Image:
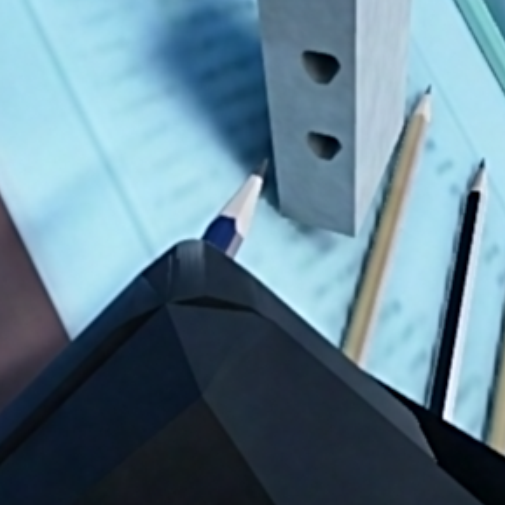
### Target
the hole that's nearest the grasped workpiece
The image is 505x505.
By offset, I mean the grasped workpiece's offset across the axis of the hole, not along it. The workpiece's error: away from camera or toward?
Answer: Away from the camera.
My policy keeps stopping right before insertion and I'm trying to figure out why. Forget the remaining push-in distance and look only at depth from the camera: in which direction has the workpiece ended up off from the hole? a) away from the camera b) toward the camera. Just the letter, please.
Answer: a
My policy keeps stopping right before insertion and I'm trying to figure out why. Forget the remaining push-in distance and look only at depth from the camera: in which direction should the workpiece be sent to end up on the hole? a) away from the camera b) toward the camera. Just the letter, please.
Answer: b
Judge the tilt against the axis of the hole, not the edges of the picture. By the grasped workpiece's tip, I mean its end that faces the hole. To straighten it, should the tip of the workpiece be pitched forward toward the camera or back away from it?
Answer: The tip should be pitched forward toward the camera.
